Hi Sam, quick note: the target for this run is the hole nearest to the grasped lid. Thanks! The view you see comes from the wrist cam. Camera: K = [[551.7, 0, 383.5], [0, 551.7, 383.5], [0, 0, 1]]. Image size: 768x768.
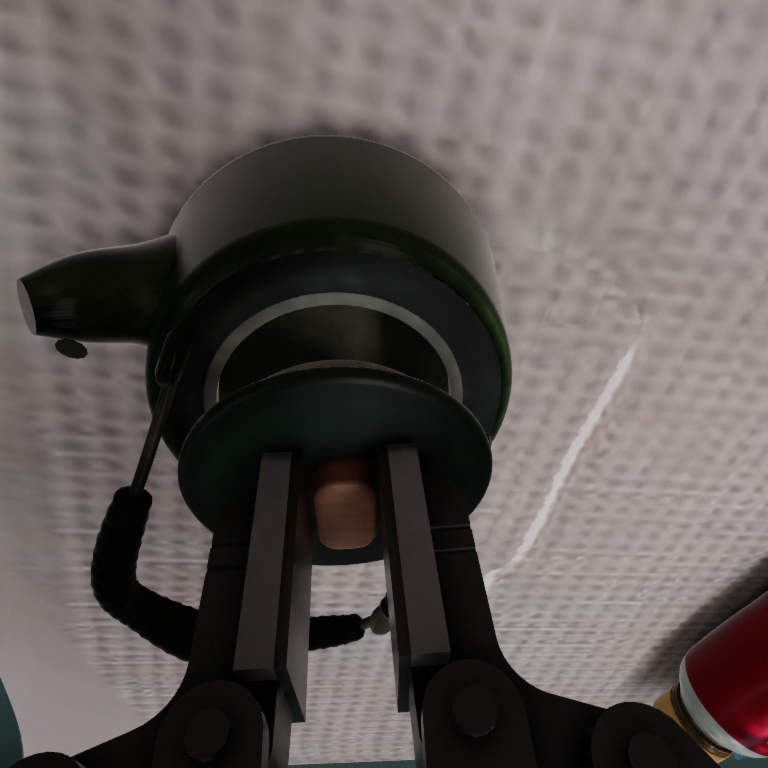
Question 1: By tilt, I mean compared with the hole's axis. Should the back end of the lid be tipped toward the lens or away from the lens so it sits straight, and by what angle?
Toward the lens, 8°
